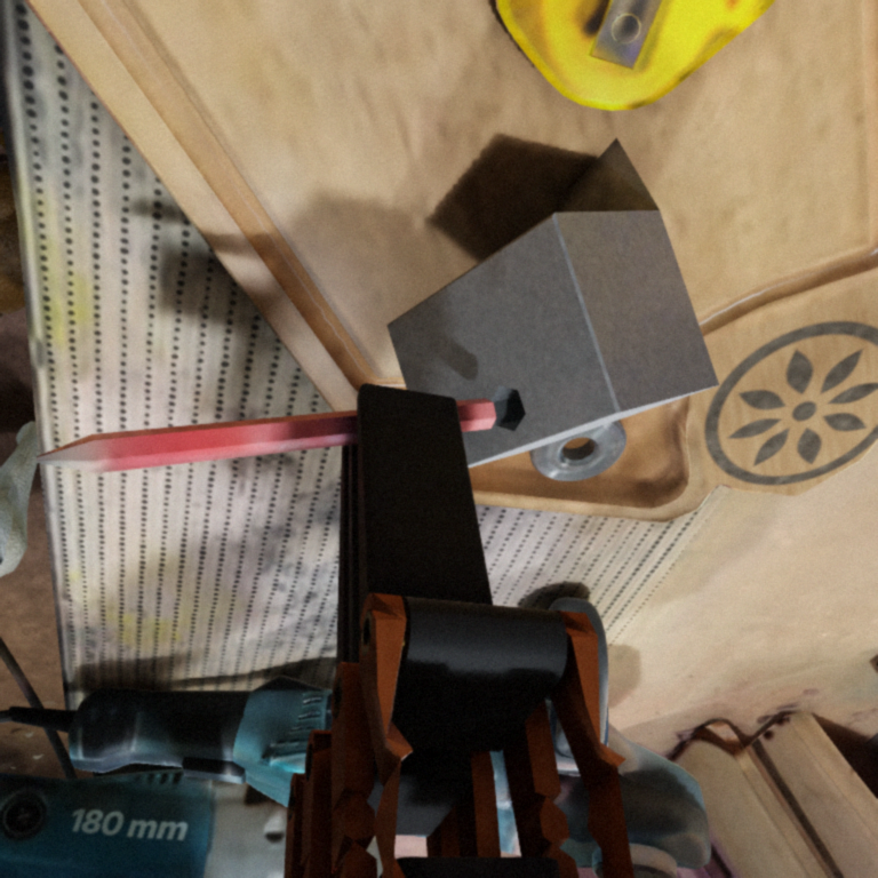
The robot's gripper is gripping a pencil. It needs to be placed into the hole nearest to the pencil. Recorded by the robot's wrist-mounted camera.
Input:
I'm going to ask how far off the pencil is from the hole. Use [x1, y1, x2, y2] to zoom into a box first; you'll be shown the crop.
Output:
[430, 320, 580, 470]
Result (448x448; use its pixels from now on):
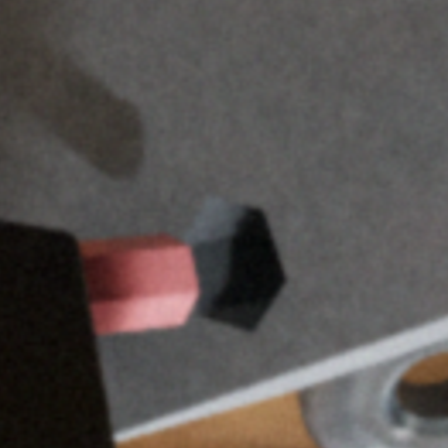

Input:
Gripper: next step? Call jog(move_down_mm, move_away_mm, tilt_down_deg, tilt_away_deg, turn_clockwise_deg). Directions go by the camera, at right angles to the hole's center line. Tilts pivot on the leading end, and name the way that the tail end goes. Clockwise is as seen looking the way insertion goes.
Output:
jog(-0.1, 4.6, 6, -10, 0)
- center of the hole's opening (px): (231, 263)
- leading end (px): (173, 279)
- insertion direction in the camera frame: [0.76, -0.19, 0.62]
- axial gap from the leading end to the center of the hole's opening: 10.9 mm
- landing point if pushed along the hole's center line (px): (268, 256)
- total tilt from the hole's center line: 12 degrees
